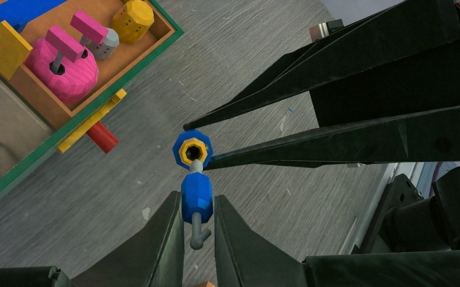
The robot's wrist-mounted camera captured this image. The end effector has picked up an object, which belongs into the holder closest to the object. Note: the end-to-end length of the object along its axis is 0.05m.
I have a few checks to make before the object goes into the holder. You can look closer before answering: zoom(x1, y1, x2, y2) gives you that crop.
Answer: zoom(150, 120, 250, 220)
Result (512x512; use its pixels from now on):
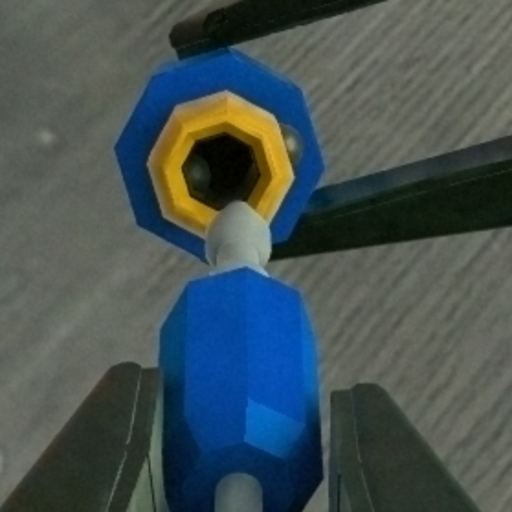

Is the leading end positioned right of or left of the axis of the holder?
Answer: Right

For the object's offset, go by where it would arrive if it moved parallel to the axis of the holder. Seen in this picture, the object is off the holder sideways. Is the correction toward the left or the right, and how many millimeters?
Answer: Toward the left, 1.5 mm

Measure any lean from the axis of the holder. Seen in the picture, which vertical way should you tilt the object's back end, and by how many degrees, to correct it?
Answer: Up, 20°

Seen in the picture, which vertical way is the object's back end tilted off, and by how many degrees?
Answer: Down, 20°

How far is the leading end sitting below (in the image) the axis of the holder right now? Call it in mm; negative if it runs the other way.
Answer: 0.0

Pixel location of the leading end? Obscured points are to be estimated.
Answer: (237, 210)

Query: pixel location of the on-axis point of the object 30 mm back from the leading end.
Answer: (238, 443)

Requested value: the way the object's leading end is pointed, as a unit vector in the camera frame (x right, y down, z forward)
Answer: [-0.06, -0.42, 0.91]

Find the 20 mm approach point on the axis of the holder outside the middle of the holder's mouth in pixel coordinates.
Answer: (217, 199)

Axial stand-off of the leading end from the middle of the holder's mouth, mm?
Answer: Unclear from nearly end-on: probably 16 to 37 mm. A side view would settle it.

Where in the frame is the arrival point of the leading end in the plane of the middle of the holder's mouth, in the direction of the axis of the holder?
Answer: (240, 171)

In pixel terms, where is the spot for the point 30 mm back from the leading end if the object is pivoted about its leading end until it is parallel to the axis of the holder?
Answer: (234, 270)
